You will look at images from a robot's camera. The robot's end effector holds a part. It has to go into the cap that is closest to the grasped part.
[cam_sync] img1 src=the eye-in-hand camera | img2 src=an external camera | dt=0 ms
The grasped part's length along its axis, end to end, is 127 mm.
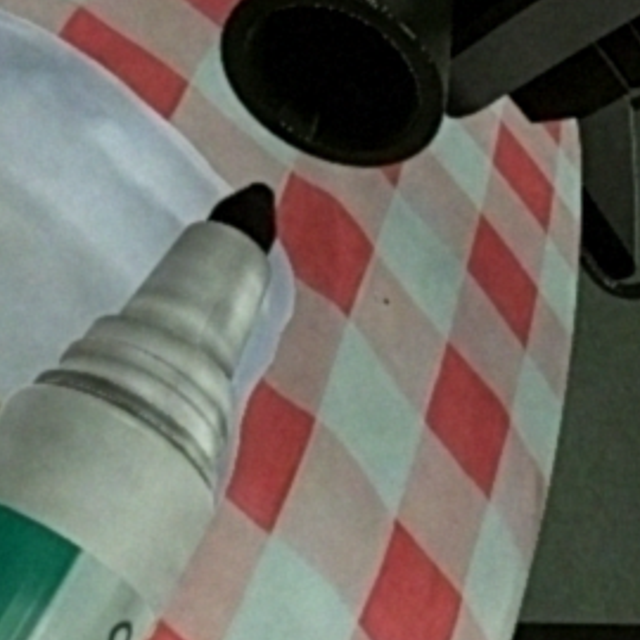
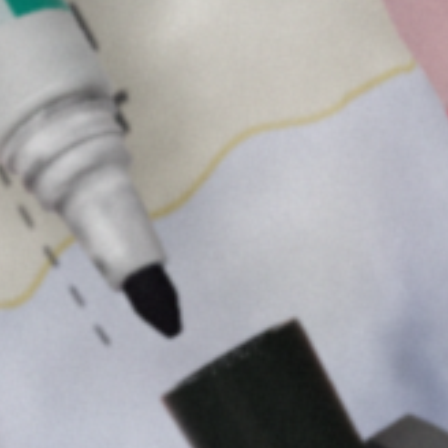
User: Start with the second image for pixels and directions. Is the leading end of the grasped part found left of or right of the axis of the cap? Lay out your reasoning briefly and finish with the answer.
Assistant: Leading end at (175,335), cap at (226,356)
Gap along the axis ≈ 4.4 mm
Pushed straight in, it lands at (196,370)
Its miss has a component of 33.4 px left
Scale that way ≈ 9.44 px/mm
Offset = 33.4 / 9.44 = 3.5 mm
Final answer: left
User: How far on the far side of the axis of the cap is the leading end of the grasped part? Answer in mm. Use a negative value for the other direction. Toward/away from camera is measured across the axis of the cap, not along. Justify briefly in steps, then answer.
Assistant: The second image: leading end at (175,335), cap at (226,356)
The first image: leading end at (264,189), cap at (330,81)
Let g be the gap along the axis, d the offset away from the second image's camera, and s the offset to the right in the second image
s ≈ -3.5 mm
In the second image it looks 4.8 mm out along the axis: 1.0 g + 0.04 d = 4.8
In the first image it looks 10.5 mm out along the axis: 0.57 g + 0.7 d - 0.44 s = 10.5
Solving: g = 4.4 mm, d = 9.2 mm
Final answer: 9.2
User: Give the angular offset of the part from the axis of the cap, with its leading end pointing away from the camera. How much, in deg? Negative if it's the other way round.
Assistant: -9
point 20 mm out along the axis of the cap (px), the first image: (269,250)
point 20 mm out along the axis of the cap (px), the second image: (125,182)
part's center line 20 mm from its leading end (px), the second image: (84,177)
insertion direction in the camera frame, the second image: [0.51, 0.85, 0.15]
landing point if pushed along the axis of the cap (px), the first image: (276,157)
